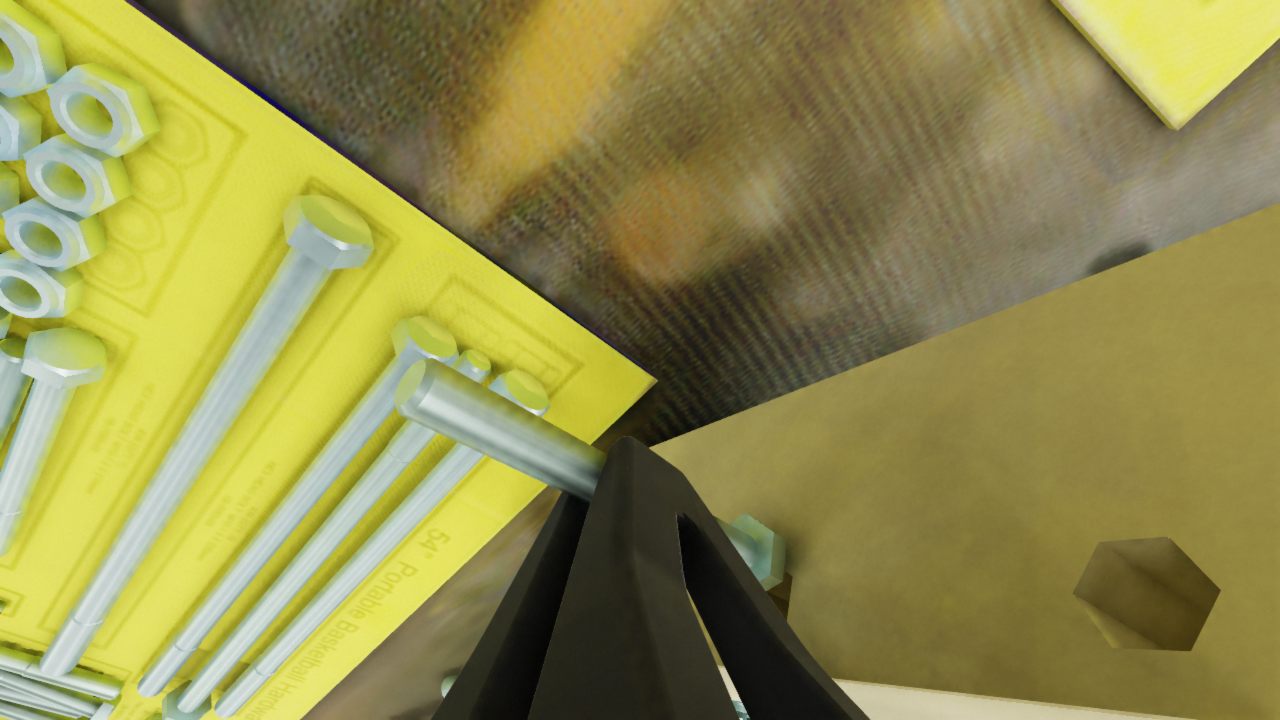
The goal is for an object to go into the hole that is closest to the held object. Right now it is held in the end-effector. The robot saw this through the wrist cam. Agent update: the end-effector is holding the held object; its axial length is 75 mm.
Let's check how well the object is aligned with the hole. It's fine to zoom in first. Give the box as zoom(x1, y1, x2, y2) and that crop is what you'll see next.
zoom(470, 320, 860, 710)
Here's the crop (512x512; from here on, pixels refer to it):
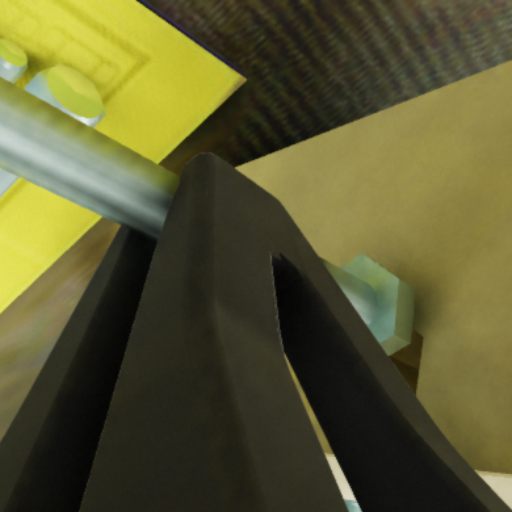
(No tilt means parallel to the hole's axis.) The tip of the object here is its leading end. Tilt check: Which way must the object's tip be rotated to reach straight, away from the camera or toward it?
The tip must be rotated 17° toward the camera.
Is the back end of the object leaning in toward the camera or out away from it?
toward
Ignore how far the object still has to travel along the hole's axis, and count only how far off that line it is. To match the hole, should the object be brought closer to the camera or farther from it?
Closer
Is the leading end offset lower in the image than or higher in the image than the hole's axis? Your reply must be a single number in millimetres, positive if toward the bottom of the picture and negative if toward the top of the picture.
-5.9
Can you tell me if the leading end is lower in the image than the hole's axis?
no
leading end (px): x=376, y=315
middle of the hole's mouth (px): x=384, y=366
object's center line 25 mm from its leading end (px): x=270, y=261
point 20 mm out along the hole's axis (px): x=274, y=315
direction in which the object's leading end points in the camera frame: [0.65, 0.47, 0.60]
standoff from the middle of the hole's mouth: 2.6 mm
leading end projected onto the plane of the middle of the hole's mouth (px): x=389, y=322
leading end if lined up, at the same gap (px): x=371, y=360
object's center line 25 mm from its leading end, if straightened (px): x=238, y=248
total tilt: 17°
